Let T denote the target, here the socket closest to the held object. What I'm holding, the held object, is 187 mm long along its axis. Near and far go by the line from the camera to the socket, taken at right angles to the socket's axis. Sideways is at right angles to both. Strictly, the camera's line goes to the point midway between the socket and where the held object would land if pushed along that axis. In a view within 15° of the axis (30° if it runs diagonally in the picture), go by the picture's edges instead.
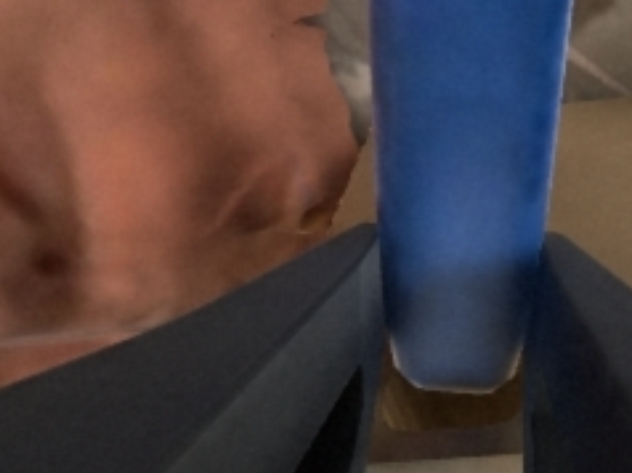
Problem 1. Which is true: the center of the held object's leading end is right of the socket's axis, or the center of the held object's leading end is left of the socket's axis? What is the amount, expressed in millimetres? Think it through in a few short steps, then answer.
Leading end at [456, 373], socket at [456, 386]
Gap along the axis ≈ 2.6 mm
Pushed straight in, it lands at [460, 387]
Its miss has a component of 4.0 px right
Scale that way ≈ 8.37 px/mm
Offset = 4.0 / 8.37 = 0.5 mm
Answer: right, 0.5 mm
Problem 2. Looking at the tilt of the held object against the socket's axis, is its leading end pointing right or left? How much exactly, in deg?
left, 11°
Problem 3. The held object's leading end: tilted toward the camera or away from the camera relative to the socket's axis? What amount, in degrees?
away, 13°
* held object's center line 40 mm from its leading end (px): [467, 125]
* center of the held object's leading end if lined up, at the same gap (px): [451, 373]
